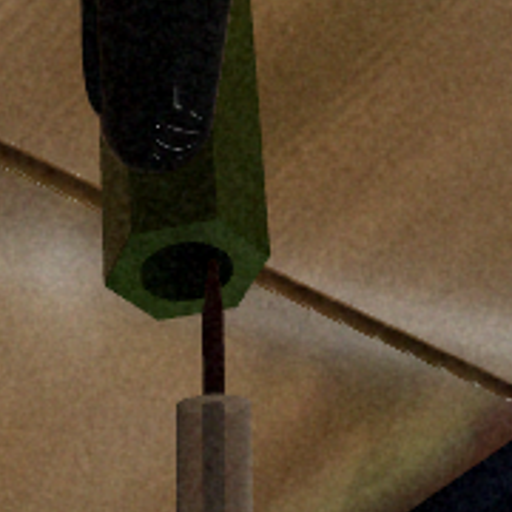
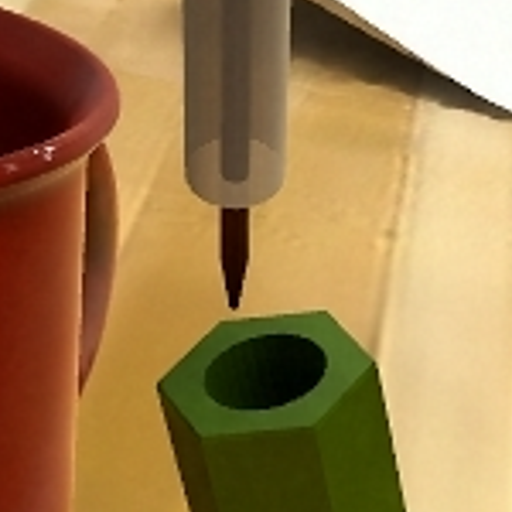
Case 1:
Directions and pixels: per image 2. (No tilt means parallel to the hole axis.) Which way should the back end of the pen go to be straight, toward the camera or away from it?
Away from the camera, by 15°.
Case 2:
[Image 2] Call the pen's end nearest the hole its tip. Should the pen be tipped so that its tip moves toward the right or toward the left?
Its tip should move toward the right.
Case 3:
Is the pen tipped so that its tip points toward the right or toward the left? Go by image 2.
Its tip points toward the left.
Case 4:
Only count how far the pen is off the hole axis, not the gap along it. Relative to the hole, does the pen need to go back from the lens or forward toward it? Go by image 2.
Forward toward the lens, 6 mm.
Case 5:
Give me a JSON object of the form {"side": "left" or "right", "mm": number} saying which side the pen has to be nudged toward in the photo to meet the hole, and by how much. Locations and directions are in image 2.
{"side": "right", "mm": 1}
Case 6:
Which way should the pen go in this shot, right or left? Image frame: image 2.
It should go right.
